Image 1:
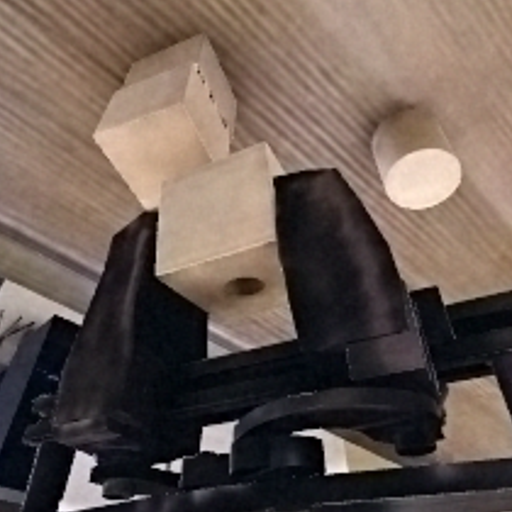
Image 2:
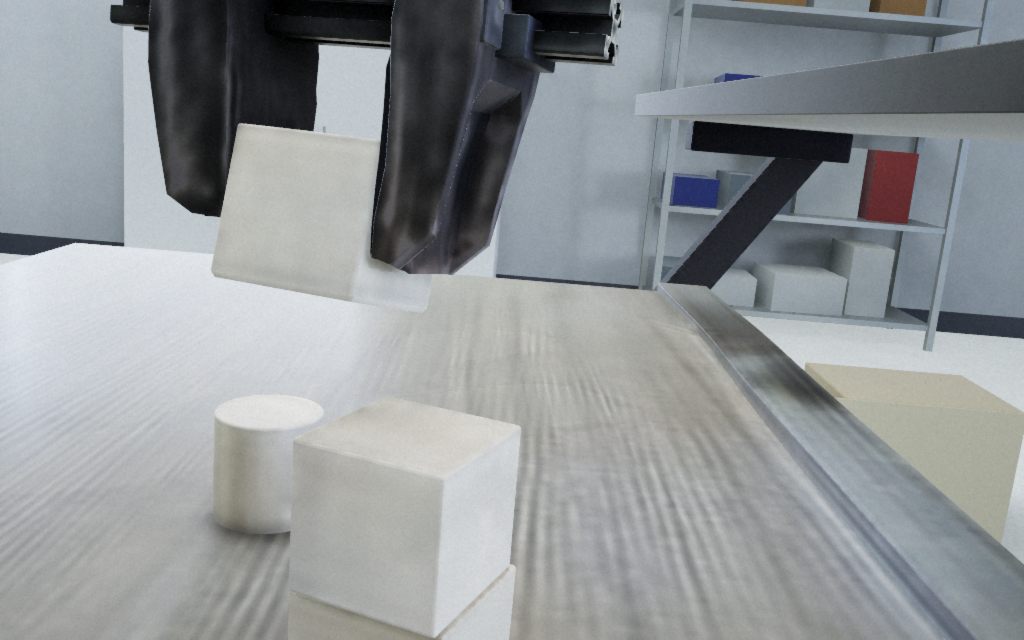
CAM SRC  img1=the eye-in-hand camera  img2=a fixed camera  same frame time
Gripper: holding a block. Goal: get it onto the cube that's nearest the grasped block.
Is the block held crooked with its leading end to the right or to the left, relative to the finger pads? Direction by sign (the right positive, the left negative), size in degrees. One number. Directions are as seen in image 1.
0.2
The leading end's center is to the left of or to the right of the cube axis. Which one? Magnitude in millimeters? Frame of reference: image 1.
Right, 22.2 mm
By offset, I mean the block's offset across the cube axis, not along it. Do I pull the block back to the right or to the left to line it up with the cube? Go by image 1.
left
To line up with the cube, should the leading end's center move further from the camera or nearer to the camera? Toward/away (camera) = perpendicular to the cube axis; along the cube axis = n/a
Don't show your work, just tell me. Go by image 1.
Further
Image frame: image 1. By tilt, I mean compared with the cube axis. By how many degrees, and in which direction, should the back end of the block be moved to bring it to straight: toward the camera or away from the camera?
11.2°, toward the camera
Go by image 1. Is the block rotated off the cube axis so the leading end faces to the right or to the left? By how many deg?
Left, 7.1°
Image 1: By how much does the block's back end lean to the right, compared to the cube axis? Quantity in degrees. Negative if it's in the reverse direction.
7.1
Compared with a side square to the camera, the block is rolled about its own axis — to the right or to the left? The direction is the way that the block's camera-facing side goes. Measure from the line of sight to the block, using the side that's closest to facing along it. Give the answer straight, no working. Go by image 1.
Left
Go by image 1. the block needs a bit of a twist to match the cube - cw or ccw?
cw
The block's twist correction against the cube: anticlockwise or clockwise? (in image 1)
The twist correction is clockwise.
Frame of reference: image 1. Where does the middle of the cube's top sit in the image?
[162, 162]
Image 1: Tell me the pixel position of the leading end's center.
[237, 194]
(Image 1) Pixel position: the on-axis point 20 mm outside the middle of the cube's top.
[150, 205]
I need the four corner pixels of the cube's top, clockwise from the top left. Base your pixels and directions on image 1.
[90, 136], [181, 102], [227, 186], [146, 211]
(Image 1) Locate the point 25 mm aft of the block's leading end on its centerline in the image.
[243, 278]
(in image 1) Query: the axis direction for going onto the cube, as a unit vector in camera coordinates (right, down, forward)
[0.00, -0.69, 0.72]
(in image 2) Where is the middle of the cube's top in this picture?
[412, 430]
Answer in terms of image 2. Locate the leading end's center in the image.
[323, 295]
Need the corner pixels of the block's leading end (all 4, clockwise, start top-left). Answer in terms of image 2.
[207, 275], [300, 290], [428, 314], [352, 302]
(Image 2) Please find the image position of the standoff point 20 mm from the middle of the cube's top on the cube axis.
[419, 319]
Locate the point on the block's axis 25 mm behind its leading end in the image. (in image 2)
[347, 163]
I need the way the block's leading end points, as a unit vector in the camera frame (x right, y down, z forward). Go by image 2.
[-0.18, 0.98, 0.00]
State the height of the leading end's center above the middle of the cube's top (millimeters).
19.9 mm
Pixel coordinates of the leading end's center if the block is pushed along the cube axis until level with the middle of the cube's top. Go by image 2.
[319, 398]
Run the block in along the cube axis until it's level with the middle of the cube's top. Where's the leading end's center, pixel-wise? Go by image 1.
[240, 152]
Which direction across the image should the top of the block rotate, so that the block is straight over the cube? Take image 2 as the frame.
Left
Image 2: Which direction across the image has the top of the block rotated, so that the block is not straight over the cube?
Right
